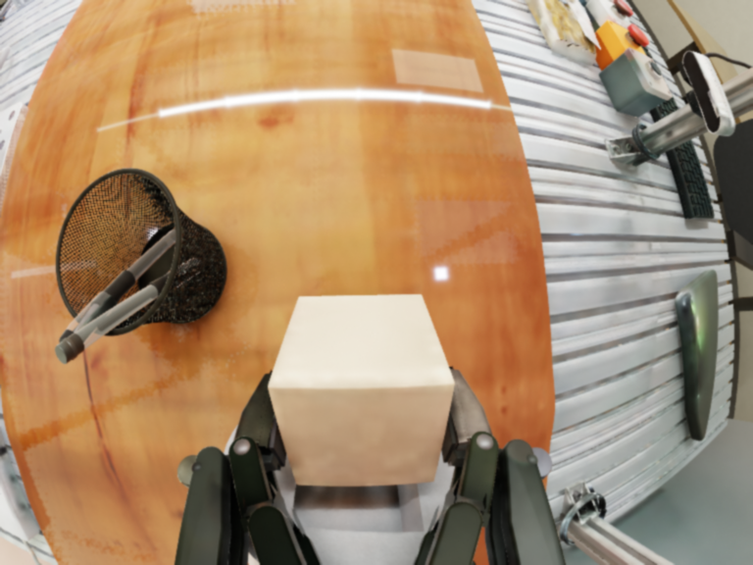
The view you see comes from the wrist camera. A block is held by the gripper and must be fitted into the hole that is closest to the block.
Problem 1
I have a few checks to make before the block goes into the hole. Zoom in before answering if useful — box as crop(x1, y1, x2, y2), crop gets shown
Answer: crop(260, 195, 630, 565)
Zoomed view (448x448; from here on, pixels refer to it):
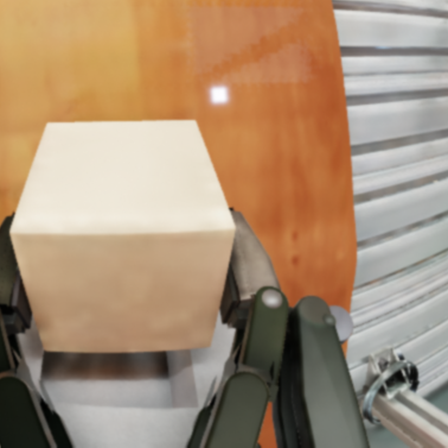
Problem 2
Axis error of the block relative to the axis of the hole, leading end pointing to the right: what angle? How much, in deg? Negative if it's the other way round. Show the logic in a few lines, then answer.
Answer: Leading end at (125, 286)
50 mm back along its center line: (122, 186)
If it were straight, that would be at (156, 194)
The difference has a component of 34.1 px to the left
At about 3.09 px/mm, that's 34.1 / 3.09 = 11.0 mm
Its rear end leans asin(11.0 / 50) = 13° that way, so its leading end points to the right
Answer: +13
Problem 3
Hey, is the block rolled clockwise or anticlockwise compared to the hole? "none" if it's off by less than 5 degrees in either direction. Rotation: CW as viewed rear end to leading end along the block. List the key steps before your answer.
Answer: Across its leading end, its midline runs from (53, 286) to (197, 283)
Matched to the hole, that would run from (53, 286) to (197, 282)
So it's rolled about 1° clockwise
Answer: none
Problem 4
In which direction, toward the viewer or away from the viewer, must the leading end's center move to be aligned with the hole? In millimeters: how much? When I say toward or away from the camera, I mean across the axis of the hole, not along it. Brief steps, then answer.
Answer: Leading end at (125, 286), hole at (118, 335)
Gap along the axis ≈ 18.5 mm
Pushed straight in, it lands at (117, 310)
Its miss has a component of 23.2 px away from the viewer
Scale that way ≈ 1.9 px/mm
Offset = 23.2 / 1.9 = 12.2 mm
Answer: 12.2 mm toward
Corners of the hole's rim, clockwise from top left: (53, 267), (179, 281), (198, 407), (37, 399)
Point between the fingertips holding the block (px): (123, 209)
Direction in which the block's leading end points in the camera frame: [0.00, 0.91, 0.41]
